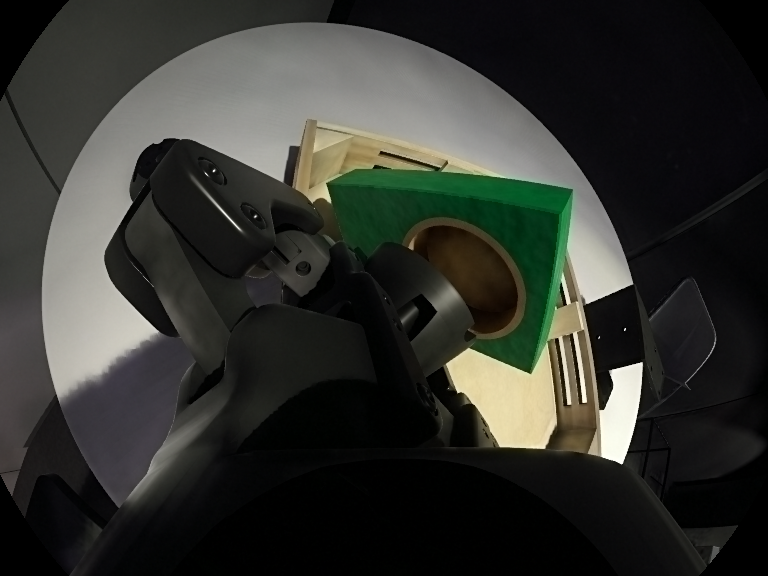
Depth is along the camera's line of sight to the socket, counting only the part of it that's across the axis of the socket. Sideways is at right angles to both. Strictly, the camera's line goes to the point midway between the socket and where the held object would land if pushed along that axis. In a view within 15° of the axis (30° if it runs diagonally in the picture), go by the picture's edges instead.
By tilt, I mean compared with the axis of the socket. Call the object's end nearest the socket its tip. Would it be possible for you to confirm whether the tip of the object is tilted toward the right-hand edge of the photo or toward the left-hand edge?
It is tilted toward the right-hand edge.
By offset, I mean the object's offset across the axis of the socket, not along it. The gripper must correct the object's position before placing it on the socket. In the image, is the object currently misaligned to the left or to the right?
To the left
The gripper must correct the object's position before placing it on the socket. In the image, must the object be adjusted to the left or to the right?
To the right
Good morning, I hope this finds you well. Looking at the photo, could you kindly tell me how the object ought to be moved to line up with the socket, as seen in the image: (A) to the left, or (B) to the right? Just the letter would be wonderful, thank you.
B
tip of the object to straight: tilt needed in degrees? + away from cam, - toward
+14°
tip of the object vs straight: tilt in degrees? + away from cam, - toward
-14°
